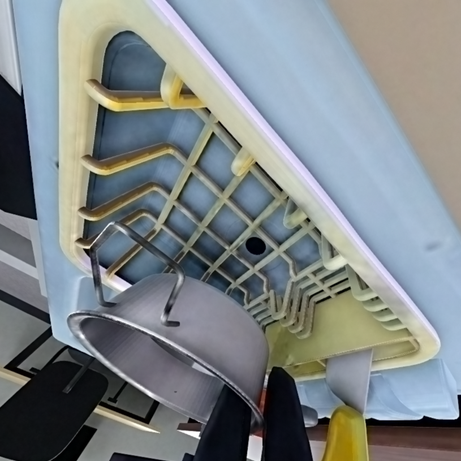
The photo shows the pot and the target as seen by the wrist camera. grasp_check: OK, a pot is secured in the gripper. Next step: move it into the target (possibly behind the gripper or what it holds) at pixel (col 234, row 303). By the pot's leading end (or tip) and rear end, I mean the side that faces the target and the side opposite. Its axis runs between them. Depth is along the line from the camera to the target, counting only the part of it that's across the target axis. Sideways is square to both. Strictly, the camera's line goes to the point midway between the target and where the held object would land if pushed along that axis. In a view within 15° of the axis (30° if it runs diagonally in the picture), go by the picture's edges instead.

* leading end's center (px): (202, 328)
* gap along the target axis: 10.3 mm
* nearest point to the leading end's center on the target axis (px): (228, 318)
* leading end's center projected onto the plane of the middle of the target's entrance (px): (209, 314)
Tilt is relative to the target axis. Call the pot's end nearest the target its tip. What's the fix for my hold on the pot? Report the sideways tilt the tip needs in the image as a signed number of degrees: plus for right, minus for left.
-7°
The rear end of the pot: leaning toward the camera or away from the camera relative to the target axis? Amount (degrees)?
0°
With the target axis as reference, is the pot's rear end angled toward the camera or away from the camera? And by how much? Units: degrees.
0°
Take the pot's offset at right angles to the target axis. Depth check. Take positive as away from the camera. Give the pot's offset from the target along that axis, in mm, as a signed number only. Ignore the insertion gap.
+21.2
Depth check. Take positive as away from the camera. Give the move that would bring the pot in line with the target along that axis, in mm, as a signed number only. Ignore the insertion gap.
-21.2
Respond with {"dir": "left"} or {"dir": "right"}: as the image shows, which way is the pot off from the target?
{"dir": "left"}
